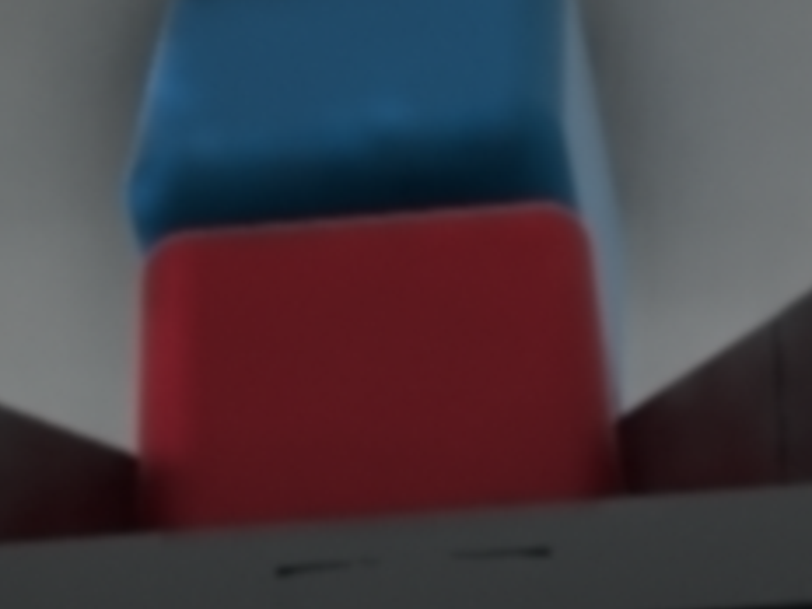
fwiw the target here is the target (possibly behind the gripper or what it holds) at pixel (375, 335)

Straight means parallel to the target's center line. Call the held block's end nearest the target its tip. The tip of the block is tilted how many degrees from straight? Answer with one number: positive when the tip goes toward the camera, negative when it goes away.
+10°
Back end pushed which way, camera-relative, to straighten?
Toward the camera.
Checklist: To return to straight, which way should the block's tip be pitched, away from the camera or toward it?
The tip should be pitched 10° away from the camera.
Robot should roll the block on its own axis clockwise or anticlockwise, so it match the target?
anticlockwise
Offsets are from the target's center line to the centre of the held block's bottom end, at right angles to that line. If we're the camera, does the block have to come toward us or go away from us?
away from us
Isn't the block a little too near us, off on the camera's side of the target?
Yes
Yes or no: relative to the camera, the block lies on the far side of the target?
No
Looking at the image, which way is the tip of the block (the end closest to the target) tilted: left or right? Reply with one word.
left
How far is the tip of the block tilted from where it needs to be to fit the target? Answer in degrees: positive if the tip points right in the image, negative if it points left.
-7°
